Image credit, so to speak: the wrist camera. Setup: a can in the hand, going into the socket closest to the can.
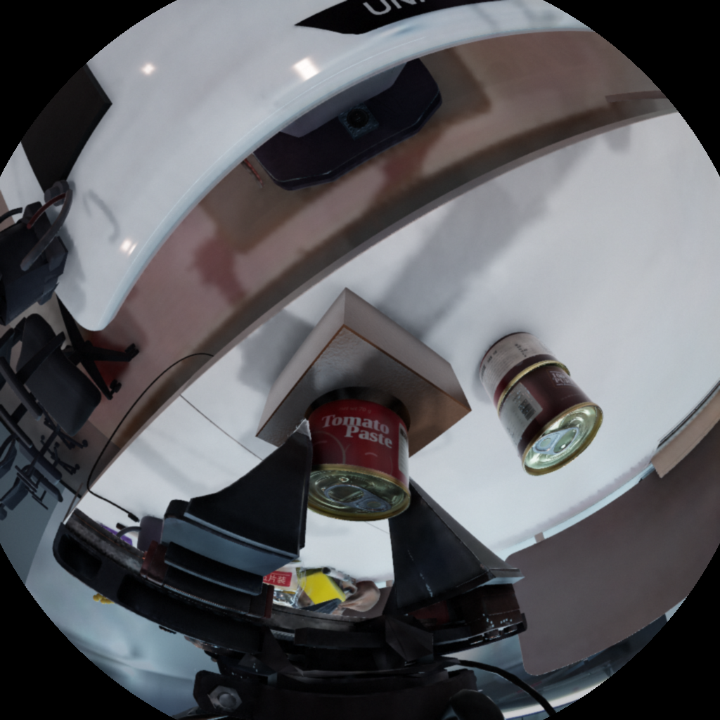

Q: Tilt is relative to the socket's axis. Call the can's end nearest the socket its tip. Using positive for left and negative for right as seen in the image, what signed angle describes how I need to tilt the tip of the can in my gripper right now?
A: 7°
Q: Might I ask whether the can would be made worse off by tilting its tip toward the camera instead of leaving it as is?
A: Yes
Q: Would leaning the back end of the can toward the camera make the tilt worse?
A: No
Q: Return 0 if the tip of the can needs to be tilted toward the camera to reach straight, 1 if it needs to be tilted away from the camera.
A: 1
